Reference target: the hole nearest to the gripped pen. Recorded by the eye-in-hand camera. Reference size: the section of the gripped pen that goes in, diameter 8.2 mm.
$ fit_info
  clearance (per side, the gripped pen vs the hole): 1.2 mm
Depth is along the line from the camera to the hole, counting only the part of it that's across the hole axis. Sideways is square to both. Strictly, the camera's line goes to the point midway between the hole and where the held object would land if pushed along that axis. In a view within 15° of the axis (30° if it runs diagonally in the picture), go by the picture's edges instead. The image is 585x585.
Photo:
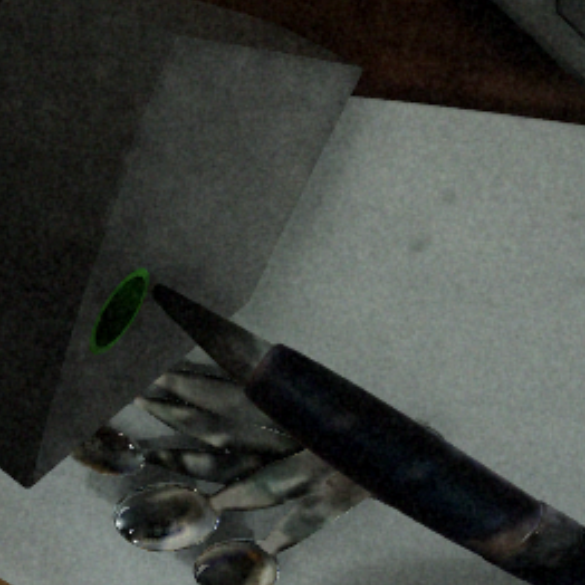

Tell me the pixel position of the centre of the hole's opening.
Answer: [120, 312]

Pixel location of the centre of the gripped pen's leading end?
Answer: [153, 287]

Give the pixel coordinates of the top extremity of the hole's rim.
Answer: [142, 276]

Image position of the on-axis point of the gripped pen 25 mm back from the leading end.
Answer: [317, 407]

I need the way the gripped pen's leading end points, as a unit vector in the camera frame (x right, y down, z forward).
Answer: [-0.82, -0.56, 0.05]

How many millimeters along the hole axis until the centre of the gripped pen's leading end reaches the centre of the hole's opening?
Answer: 2.1 mm

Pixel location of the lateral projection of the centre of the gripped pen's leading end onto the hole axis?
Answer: [133, 320]

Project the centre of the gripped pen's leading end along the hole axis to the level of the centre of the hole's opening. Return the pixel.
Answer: [140, 279]

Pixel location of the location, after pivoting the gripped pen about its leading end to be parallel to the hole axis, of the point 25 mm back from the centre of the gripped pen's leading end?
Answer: [326, 392]

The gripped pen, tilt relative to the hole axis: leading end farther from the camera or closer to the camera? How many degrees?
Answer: 2° closer

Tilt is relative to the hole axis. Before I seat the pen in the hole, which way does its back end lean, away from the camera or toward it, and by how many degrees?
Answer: Away from the camera, by 2 degrees.

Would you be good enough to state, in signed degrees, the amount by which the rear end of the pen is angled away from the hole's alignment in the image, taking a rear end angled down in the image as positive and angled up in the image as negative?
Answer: +5°

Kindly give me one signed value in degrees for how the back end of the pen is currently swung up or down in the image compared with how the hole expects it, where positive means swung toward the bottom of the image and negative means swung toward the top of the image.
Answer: +5°
